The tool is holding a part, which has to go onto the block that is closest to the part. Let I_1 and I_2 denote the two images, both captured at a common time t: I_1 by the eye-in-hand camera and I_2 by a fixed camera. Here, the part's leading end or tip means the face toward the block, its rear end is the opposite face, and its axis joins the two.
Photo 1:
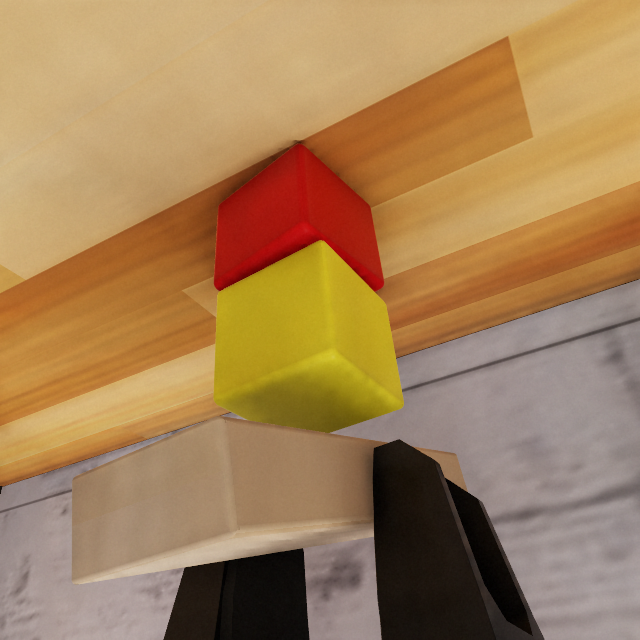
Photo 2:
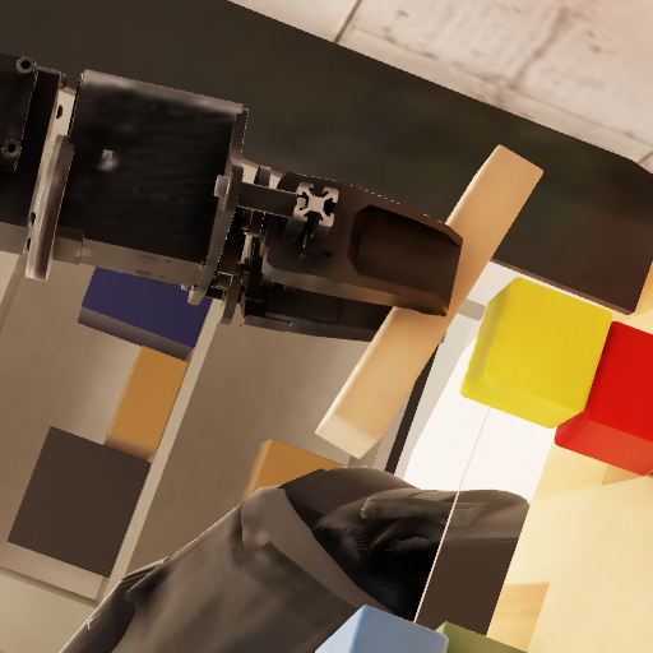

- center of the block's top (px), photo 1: (312, 407)
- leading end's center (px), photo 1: (316, 461)
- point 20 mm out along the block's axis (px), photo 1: (320, 504)
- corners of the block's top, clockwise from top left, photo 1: (208, 405), (334, 353), (408, 409), (296, 447)
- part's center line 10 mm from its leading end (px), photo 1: (327, 512)
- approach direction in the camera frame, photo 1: [-0.08, -0.82, 0.57]
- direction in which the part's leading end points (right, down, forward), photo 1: [-0.21, -0.89, 0.41]
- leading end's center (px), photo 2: (452, 315)
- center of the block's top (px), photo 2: (485, 336)
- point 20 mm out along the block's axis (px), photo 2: (418, 310)
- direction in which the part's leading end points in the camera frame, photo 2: [0.84, 0.54, 0.01]
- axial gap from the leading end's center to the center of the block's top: 10.9 mm
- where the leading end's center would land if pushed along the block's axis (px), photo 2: (488, 329)
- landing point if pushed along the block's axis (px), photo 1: (312, 411)

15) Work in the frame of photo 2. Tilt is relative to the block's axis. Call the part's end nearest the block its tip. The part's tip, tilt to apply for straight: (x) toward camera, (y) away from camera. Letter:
y

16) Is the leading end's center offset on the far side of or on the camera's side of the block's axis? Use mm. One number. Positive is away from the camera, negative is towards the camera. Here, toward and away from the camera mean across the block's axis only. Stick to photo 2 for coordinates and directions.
-0.6

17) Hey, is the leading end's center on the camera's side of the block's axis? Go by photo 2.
yes

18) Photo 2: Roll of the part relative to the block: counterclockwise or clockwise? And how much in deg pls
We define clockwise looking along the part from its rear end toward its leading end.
0°

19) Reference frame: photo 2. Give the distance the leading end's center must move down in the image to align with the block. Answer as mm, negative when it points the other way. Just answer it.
2.0

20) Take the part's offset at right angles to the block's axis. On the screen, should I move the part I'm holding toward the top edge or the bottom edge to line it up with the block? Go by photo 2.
bottom

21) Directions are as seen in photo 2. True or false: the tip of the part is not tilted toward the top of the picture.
True

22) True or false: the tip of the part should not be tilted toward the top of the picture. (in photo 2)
False

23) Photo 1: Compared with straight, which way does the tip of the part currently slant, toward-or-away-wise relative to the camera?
Toward the camera

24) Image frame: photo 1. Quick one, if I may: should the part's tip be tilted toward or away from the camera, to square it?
Away
